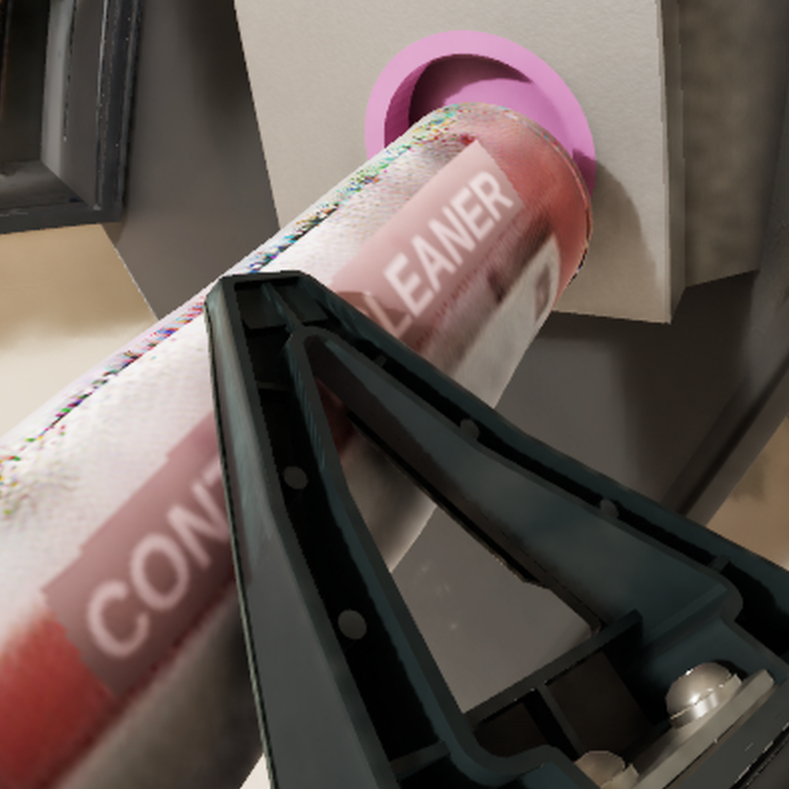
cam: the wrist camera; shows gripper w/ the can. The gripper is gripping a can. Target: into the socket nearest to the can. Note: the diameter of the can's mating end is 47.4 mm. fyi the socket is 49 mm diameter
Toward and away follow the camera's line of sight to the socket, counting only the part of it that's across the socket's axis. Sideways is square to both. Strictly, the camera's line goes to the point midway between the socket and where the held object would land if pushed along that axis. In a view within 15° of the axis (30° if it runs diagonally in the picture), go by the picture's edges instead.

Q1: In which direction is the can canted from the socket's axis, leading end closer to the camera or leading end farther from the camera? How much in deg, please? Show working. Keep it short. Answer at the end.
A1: Leading end at (489, 207)
50 mm back along its center line: (379, 323)
If it were straight, that would be at (380, 323)
The difference has a component of 0.1 px farther from the camera
At about 4.33 px/mm, that's 0.1 / 4.33 = 0.0 mm
Its tail end leans asin(0.0 / 50) = 0° that way
So: 0°
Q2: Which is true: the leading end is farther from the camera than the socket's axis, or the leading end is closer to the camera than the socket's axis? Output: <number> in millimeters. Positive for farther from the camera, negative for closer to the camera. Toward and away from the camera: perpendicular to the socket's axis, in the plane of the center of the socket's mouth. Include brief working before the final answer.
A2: Leading end at (489, 207), socket at (474, 154)
Gap along the axis ≈ 19.8 mm
Pushed straight in, it lands at (520, 173)
Its miss has a component of 20.2 px closer to the camera
Scale that way ≈ 3.7 px/mm
Offset = 20.2 / 3.7 = 5.5 mm
So: -5.5
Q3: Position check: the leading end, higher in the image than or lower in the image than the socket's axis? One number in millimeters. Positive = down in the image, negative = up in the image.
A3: 10.6
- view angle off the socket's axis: 31°
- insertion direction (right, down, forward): [0.44, -0.47, 0.76]
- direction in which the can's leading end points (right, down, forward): [0.44, -0.47, 0.76]
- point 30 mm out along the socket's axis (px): (419, 205)
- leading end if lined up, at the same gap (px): (439, 186)
